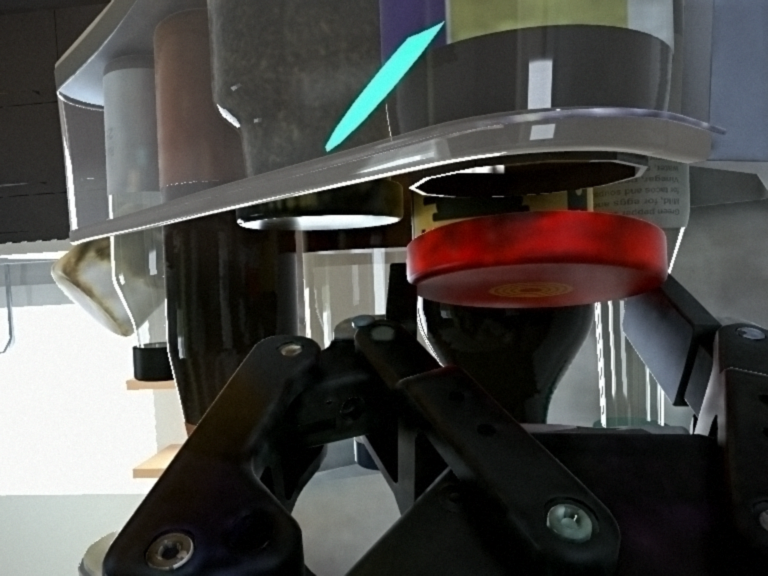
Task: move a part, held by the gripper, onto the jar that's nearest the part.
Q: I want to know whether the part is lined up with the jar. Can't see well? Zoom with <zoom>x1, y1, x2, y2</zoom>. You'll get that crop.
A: <zoom>300, 70, 750, 520</zoom>
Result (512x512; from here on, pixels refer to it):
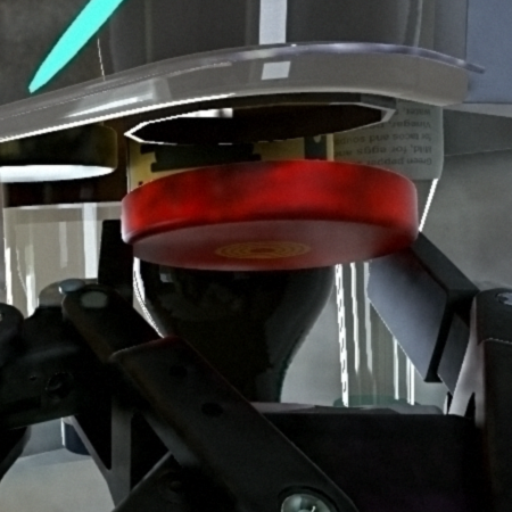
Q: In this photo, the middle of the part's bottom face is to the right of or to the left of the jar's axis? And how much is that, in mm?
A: right, 0.8 mm
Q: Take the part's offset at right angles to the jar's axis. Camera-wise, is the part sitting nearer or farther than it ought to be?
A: farther
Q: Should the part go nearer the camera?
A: Yes
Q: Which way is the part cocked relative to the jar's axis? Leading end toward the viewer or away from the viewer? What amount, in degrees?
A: away, 13°
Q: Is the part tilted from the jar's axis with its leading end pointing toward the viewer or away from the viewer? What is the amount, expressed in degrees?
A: away, 13°
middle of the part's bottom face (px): [260, 203]
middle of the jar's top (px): [254, 129]
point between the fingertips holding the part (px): [245, 247]
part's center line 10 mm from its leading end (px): [262, 246]
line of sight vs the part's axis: 76°
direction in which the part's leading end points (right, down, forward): [0.01, -0.98, 0.19]
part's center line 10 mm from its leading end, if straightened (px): [262, 247]
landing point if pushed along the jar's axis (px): [258, 131]
